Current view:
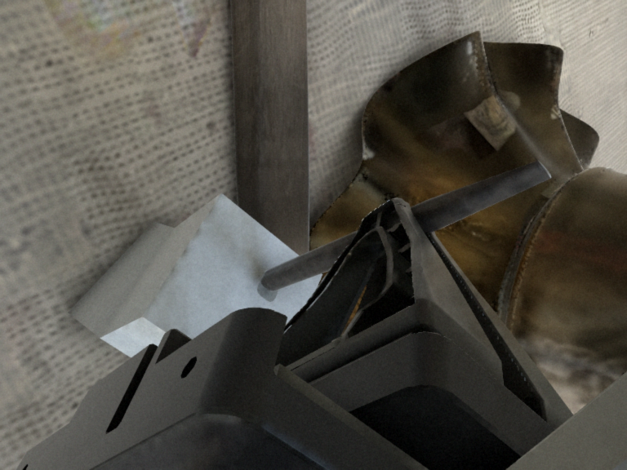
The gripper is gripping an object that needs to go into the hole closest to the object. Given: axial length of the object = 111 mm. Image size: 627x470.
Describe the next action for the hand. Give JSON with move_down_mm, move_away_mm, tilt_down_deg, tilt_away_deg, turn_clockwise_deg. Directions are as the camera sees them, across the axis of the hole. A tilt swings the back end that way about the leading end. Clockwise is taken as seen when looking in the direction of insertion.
{"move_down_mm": 2.6, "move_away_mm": 0.3, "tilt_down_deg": -1, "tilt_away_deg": 0, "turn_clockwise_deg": 0}
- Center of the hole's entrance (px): [268, 289]
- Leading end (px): [268, 281]
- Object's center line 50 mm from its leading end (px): [357, 245]
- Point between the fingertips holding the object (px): [396, 223]
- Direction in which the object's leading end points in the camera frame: [-0.60, 0.28, 0.75]
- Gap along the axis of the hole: 2.7 mm
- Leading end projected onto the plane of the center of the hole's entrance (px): [264, 283]
